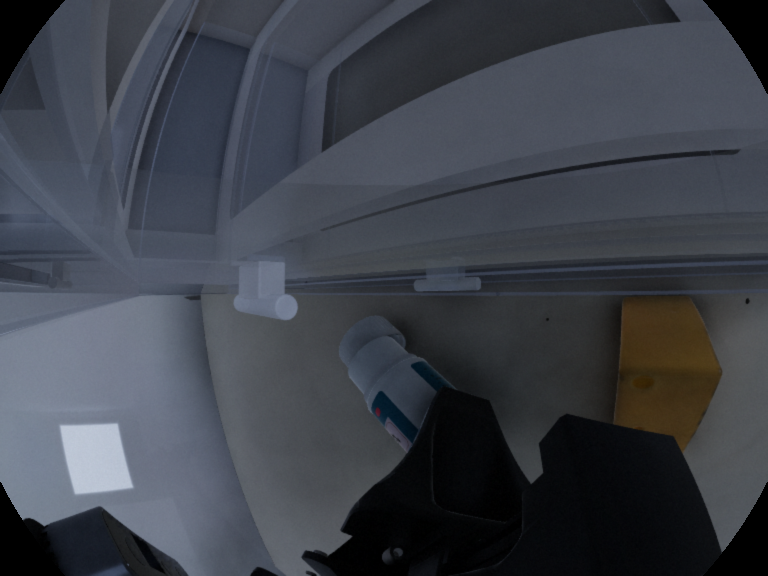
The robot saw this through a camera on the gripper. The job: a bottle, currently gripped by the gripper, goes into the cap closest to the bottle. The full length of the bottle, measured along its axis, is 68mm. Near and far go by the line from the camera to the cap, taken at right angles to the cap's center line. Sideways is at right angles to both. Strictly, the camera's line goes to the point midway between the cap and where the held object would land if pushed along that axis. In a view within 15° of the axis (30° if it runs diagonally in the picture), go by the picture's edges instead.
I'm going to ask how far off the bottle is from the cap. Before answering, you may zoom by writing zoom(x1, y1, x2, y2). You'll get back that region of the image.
zoom(300, 290, 480, 470)
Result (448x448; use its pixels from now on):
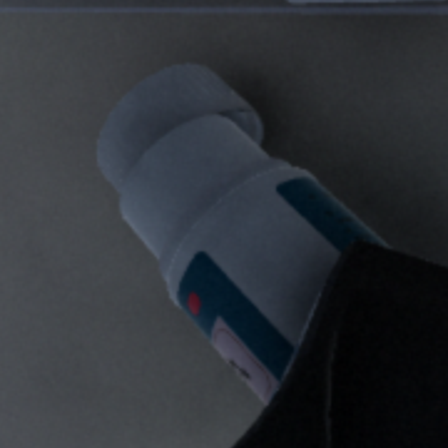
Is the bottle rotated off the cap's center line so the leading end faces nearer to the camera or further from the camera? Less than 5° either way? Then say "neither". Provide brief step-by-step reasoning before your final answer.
If it were straight, the bottle would be seen about 60° from end-on
It's seen about 59° from end-on
Its tail end leans 60 - 59 = 1° nearer to the camera, so its leading end points further from the camera
=> neither
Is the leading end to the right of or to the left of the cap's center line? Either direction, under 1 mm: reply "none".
Left
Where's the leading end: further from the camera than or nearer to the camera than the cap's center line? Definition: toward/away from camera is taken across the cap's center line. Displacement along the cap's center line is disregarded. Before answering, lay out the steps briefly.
Leading end at [181, 173], cap at [203, 170]
Gap along the axis ≈ 2.9 mm
Pushed straight in, it lands at [173, 164]
Its miss has a component of 25.2 px nearer to the camera
Scale that way ≈ 2.28 px/mm
Offset = 25.2 / 2.28 = 11.1 mm
=> Nearer
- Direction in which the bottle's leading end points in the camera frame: [-0.61, -0.49, 0.62]
